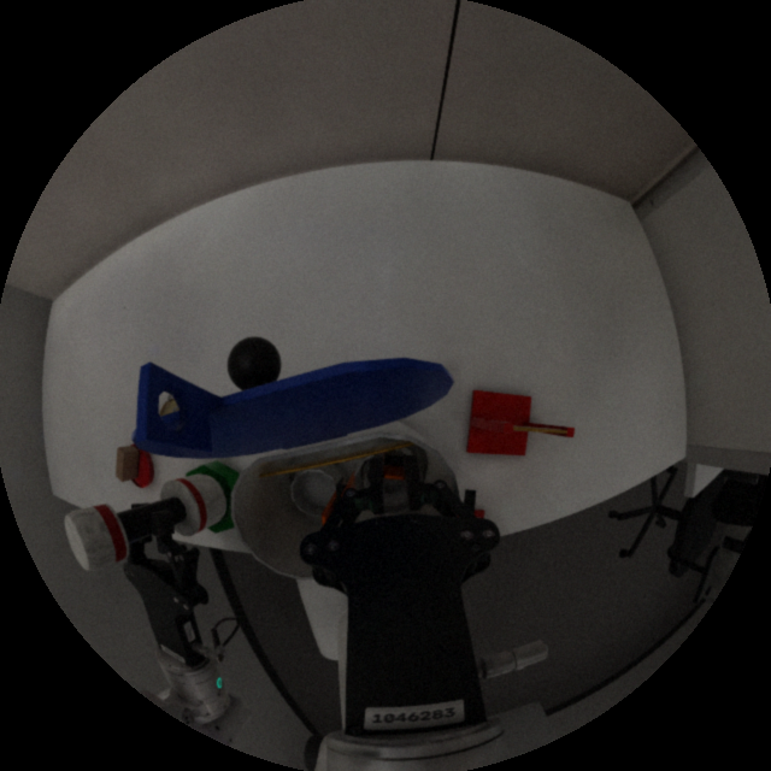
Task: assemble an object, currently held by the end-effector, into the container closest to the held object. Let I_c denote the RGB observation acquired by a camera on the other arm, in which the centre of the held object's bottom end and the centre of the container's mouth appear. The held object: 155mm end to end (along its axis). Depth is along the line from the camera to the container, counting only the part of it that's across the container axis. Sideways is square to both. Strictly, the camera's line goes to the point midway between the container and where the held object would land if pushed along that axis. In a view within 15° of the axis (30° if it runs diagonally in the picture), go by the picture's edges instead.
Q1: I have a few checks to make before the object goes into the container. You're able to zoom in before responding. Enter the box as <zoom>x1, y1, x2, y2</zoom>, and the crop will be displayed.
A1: <zoom>50, 350, 280, 580</zoom>
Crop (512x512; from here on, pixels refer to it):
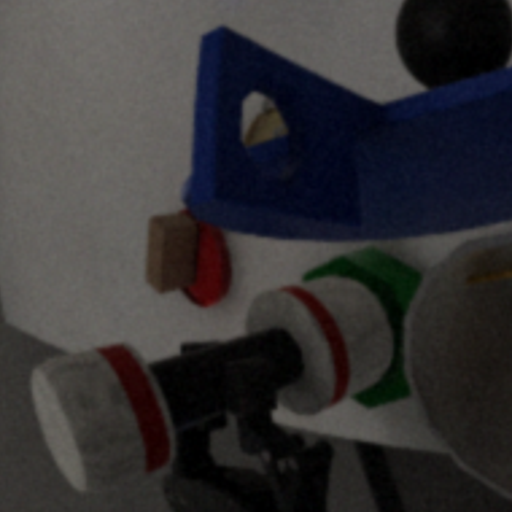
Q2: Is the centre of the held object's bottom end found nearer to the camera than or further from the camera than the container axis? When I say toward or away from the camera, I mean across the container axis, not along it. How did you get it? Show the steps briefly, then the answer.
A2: Leading end at [353, 329], container at [353, 334]
Gap along the axis ≈ 19.1 mm
Pushed straight in, it lands at [375, 318]
Its miss has a component of 27.4 px nearer to the camera
Scale that way ≈ 1.41 px/mm
Offset = 27.4 / 1.41 = 19.4 mm
So: Nearer
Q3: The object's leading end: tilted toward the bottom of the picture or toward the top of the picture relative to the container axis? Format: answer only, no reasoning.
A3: Down
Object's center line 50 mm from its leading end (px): [278, 357]
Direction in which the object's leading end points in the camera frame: [0.07, 0.11, 0.99]
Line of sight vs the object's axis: 45°
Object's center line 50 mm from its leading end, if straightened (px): [284, 363]
